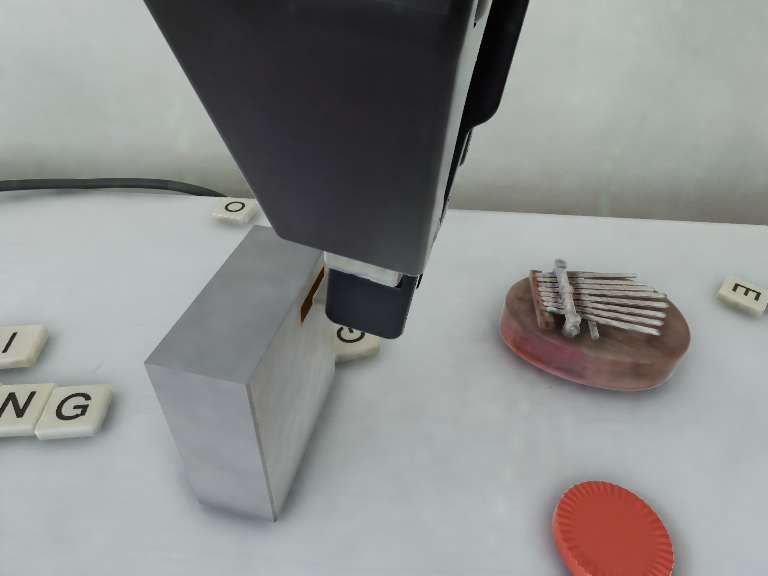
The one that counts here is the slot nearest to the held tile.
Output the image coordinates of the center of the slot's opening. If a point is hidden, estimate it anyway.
[313, 293]

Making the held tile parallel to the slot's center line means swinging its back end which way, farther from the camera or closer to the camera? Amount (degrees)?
farther, 3°

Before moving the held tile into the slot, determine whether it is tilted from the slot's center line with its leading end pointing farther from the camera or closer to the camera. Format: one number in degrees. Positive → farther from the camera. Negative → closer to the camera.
+3

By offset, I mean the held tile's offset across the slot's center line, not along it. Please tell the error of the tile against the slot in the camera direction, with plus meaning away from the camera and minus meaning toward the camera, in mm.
+2 mm

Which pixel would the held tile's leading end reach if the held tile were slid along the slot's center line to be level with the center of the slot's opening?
[317, 281]

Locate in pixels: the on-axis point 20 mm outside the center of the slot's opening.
[380, 305]

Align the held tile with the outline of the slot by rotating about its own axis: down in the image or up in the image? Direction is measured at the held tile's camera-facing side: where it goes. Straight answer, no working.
up

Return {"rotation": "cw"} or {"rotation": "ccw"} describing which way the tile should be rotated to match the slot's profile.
{"rotation": "cw"}

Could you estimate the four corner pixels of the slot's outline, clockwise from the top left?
[323, 264], [324, 280], [301, 324], [300, 308]

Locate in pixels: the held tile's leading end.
[323, 282]
